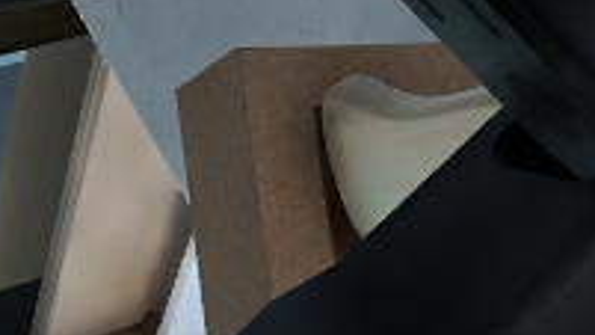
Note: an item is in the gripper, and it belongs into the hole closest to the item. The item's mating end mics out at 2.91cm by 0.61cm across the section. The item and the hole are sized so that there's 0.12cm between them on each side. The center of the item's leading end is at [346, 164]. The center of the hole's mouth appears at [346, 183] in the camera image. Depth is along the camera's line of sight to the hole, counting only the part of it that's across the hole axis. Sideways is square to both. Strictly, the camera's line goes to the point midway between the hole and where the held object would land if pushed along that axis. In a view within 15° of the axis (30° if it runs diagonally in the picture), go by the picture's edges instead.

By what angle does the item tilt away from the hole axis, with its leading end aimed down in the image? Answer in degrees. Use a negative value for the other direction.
-10

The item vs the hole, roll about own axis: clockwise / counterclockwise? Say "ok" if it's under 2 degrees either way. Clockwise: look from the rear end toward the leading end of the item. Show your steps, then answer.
Across its leading end, its midline runs from [332, 120] to [359, 208]
Matched to the hole, that would run from [343, 118] to [348, 211]
So it's rolled about 15° counterclockwise
So: Counterclockwise

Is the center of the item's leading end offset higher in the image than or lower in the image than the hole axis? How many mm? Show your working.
Leading end at [346, 164], hole at [346, 183]
Gap along the axis ≈ 1.0 mm
Pushed straight in, it lands at [343, 165]
Its miss has a component of 16.6 px up in the image
Scale that way ≈ 6.11 px/mm
Offset = 16.6 / 6.11 = 2.7 mm
So: 2.7 mm higher

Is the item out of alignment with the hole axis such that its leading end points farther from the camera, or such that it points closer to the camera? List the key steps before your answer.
Leading end at [346, 164]
30 mm back along its center line: [410, 170]
If it were straight, that would be at [431, 121]
The difference has a component of 36.1 px closer to the camera
At about 5.76 px/mm, that's 36.1 / 5.76 = 6.3 mm
Its rear end leans asin(6.3 / 30) = 12° that way, so its leading end points farther from the camera
So: Farther
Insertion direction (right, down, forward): [-0.52, 0.26, 0.81]
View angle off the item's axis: 19 degrees
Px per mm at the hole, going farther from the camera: 5.4
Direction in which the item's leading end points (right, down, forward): [-0.42, 0.02, 0.91]
